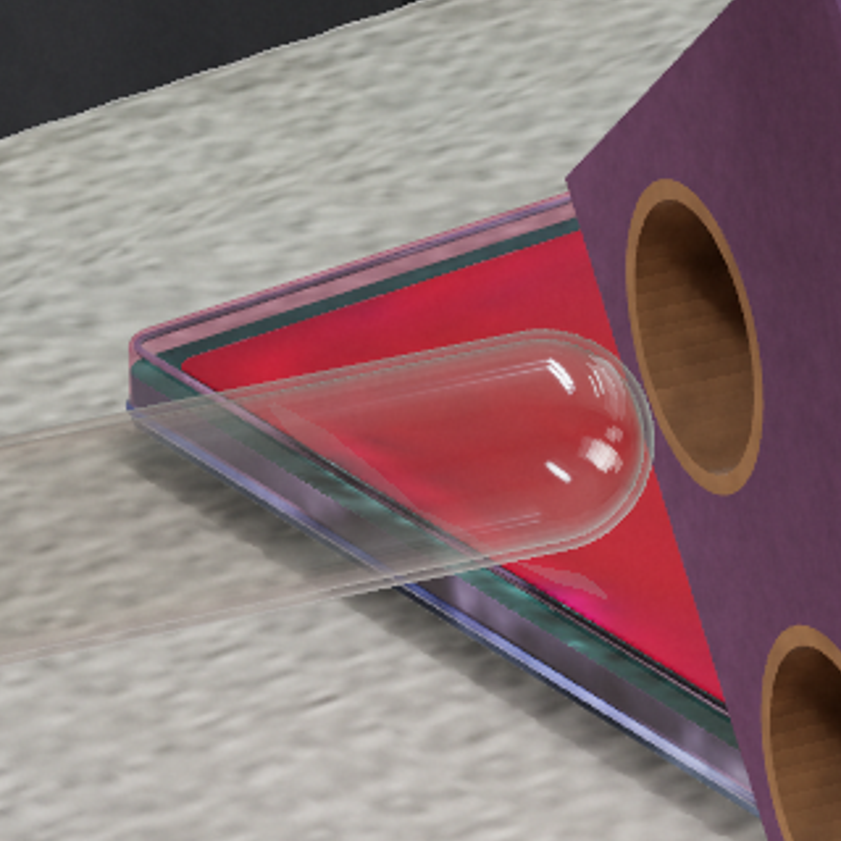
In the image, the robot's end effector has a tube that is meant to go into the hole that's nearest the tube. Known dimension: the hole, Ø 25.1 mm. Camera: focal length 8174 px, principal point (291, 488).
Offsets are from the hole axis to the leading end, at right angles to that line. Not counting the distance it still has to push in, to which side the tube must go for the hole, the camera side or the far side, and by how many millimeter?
To the far side, 1.5 mm.
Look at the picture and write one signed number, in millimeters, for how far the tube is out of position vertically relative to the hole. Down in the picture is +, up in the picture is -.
+6.3 mm
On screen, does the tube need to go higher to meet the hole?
Yes
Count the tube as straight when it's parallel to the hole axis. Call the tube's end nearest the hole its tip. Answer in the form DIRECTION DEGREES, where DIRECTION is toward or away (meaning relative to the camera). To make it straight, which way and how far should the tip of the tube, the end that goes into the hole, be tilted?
away 7
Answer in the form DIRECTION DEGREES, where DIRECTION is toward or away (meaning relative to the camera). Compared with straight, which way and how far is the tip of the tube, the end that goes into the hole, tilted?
toward 7
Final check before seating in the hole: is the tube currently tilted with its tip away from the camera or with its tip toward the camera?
It is tilted with its tip 7° toward the camera.
